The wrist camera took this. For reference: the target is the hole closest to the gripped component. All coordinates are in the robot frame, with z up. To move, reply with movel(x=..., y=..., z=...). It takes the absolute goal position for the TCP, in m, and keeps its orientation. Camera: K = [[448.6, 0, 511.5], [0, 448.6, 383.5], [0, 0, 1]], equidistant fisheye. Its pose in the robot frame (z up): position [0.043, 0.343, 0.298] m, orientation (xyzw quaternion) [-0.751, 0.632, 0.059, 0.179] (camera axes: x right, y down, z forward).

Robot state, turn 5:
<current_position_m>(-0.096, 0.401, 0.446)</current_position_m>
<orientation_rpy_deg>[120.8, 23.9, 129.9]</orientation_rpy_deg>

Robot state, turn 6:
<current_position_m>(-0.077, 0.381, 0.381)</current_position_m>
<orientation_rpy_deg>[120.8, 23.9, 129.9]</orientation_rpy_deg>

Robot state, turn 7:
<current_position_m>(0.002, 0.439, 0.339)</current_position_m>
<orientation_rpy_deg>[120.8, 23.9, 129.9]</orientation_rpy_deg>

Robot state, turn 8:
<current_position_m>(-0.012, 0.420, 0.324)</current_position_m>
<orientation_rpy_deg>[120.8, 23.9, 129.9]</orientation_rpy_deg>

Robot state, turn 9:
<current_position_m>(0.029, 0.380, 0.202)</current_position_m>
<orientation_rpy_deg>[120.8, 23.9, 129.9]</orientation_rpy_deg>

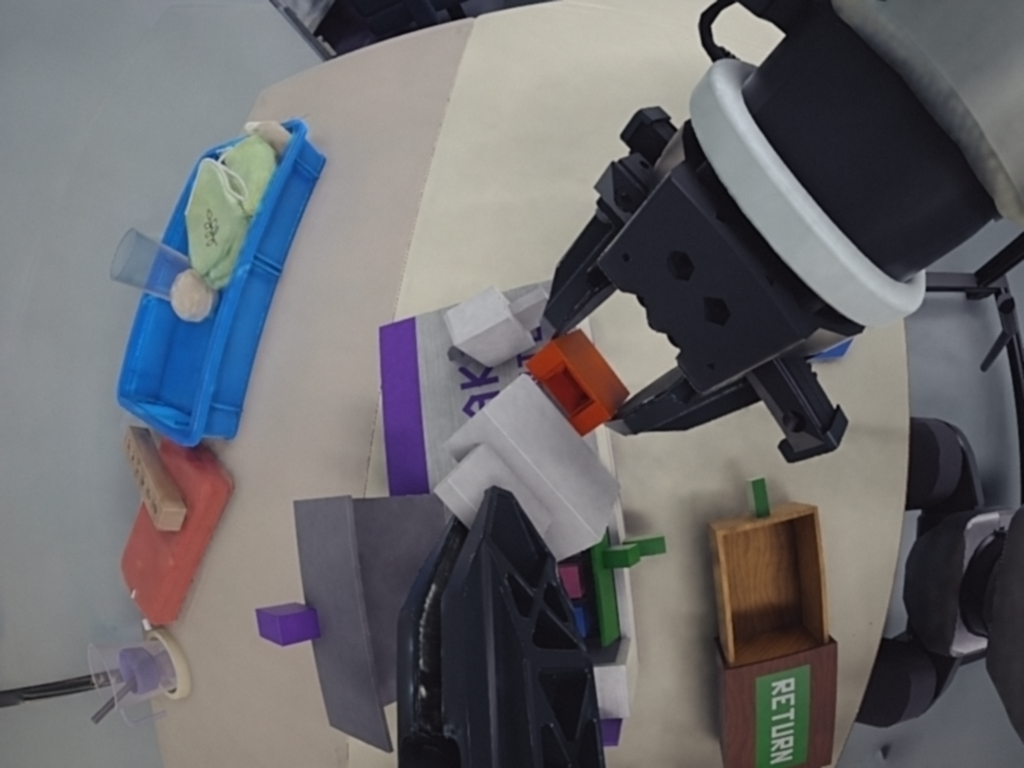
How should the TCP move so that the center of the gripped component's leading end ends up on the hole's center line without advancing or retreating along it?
movel(x=0.031, y=0.377, z=0.204)
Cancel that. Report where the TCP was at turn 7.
(0.002, 0.439, 0.339)
